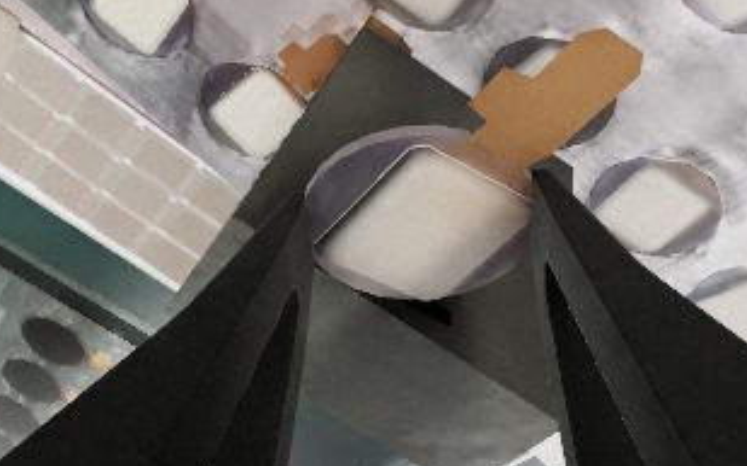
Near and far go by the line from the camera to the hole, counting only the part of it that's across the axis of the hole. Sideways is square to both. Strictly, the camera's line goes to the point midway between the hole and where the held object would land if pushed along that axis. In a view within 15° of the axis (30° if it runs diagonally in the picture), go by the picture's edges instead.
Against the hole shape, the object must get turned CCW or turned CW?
CW
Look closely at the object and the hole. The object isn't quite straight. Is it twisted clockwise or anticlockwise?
anticlockwise
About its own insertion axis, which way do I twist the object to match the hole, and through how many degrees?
Clockwise, through 14 degrees.
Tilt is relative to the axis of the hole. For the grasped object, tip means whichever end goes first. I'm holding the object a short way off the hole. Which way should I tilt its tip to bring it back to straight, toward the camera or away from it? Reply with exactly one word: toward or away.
away
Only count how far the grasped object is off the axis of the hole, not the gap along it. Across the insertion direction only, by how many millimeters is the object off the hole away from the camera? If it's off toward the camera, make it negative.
-11.8 mm
